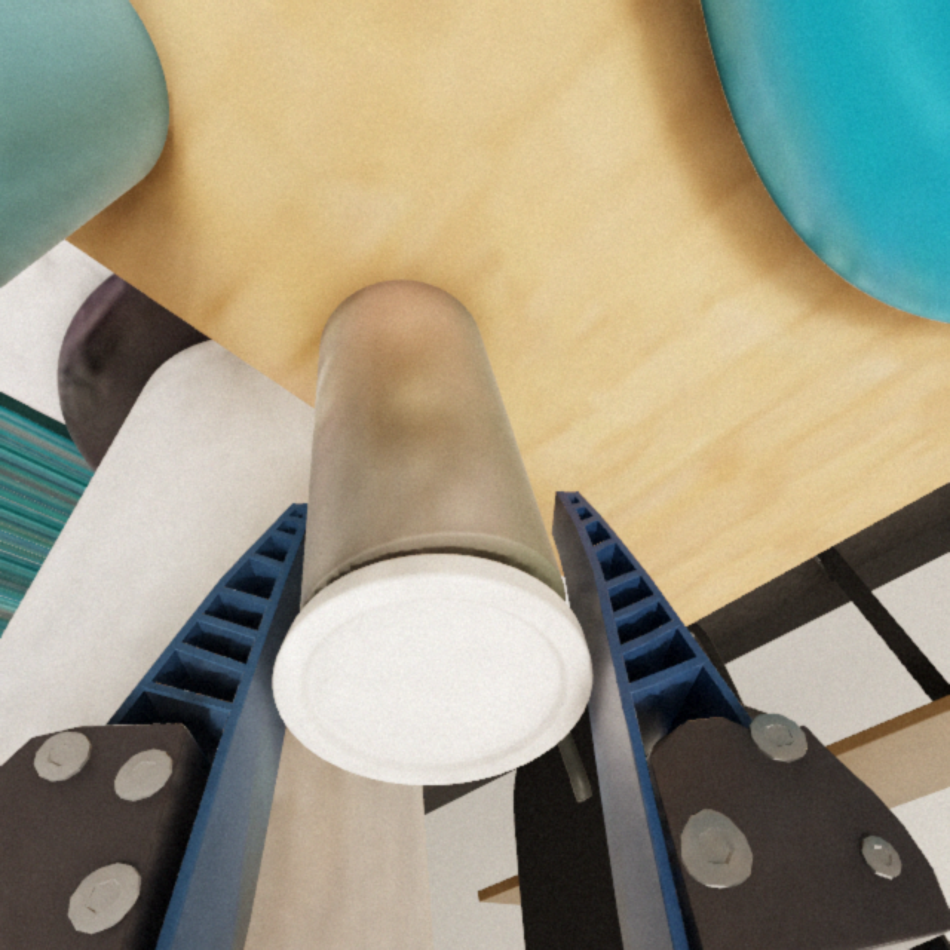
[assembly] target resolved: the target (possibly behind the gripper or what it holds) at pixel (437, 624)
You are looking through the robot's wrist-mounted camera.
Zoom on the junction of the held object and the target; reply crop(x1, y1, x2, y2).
crop(190, 430, 700, 940)
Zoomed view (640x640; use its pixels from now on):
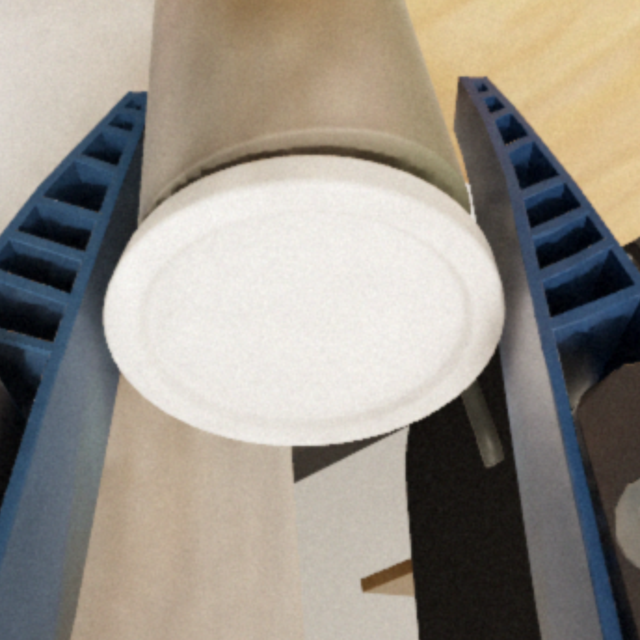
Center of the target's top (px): (310, 243)
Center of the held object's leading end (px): (308, 297)
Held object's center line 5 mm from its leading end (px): (307, 336)
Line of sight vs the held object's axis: 50.6°
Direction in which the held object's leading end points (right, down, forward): [-0.04, -0.52, 0.85]
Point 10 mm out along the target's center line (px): (321, 324)
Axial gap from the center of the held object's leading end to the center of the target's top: 0.006 m
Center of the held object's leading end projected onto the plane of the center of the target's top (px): (303, 254)

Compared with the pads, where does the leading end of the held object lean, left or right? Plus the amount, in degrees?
Left, 0.2°

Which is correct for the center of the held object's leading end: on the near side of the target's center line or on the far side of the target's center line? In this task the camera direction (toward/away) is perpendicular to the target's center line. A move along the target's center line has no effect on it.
Far side

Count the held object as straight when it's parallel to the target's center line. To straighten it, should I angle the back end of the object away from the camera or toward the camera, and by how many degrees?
Away from the camera, 10.3 degrees

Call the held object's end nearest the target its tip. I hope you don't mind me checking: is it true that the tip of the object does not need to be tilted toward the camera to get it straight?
No

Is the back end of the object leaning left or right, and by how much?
Left, 6.5°

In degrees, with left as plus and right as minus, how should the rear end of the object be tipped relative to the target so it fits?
-6.5°
